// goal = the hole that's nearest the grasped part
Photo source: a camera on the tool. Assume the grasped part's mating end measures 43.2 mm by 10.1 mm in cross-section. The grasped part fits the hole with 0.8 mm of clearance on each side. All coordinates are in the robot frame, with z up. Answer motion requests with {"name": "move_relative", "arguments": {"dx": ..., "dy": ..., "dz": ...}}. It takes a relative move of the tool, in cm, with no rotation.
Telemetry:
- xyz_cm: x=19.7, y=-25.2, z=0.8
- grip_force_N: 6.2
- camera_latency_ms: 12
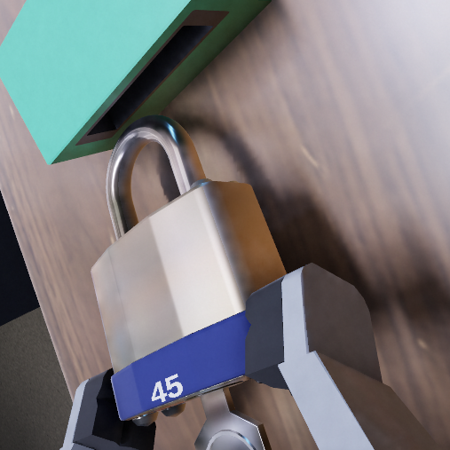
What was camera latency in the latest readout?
12 ms
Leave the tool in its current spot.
{"name": "move_relative", "arguments": {"dx": 0.0, "dy": 0.0, "dz": 0.0}}
